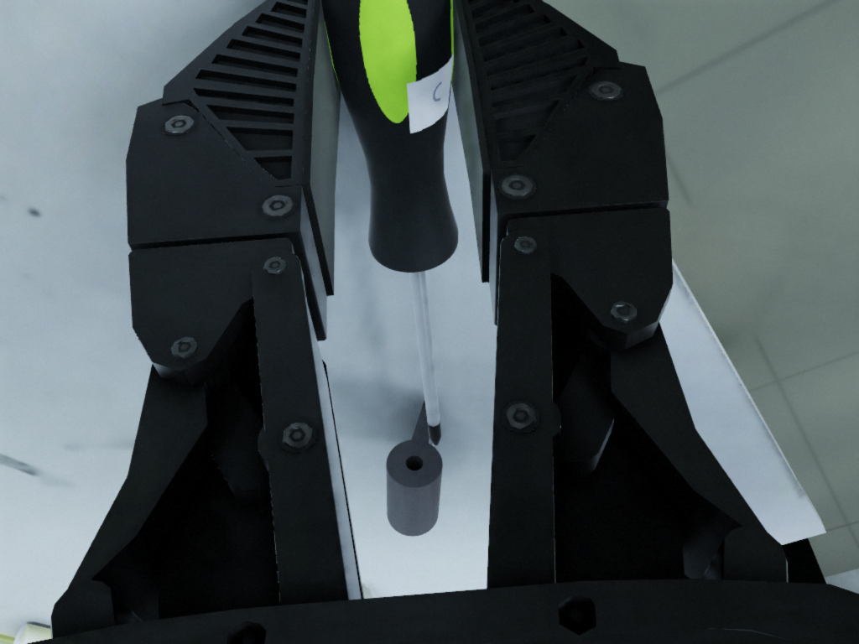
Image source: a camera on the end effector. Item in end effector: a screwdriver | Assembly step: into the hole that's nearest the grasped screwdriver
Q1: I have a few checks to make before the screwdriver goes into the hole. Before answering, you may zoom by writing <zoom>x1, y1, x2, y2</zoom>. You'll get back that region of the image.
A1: <zoom>380, 390, 500, 510</zoom>
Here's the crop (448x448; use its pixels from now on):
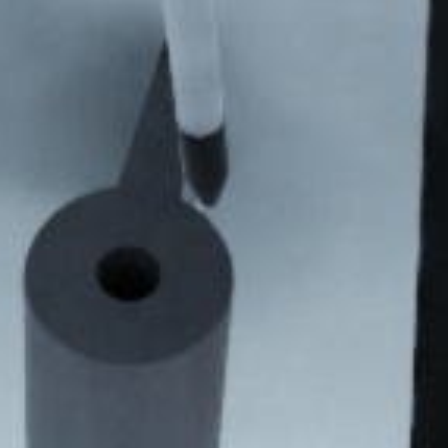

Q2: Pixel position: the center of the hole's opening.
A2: (128, 273)

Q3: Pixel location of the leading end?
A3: (209, 201)

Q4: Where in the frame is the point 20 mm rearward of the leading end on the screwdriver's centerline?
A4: (197, 86)

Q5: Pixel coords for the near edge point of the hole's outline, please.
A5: (127, 301)

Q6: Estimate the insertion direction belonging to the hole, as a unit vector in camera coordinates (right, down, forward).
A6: [-0.03, 0.67, 0.74]

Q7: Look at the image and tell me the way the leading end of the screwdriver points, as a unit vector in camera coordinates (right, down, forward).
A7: [0.06, 0.65, 0.75]

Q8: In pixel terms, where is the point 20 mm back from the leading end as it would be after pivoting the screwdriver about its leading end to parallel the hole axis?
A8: (218, 82)

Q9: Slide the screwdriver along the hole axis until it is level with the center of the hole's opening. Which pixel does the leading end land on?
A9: (202, 291)

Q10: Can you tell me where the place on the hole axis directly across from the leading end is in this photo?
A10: (132, 183)

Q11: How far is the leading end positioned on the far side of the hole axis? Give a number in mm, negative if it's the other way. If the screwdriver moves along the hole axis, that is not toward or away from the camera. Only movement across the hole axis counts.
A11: -1.6

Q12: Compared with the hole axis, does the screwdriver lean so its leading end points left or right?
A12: Right

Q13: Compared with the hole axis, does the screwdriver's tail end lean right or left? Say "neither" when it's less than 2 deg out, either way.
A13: Left

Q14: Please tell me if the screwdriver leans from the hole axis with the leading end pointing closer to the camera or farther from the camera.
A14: Farther

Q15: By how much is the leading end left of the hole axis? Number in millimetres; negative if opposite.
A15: -7.7
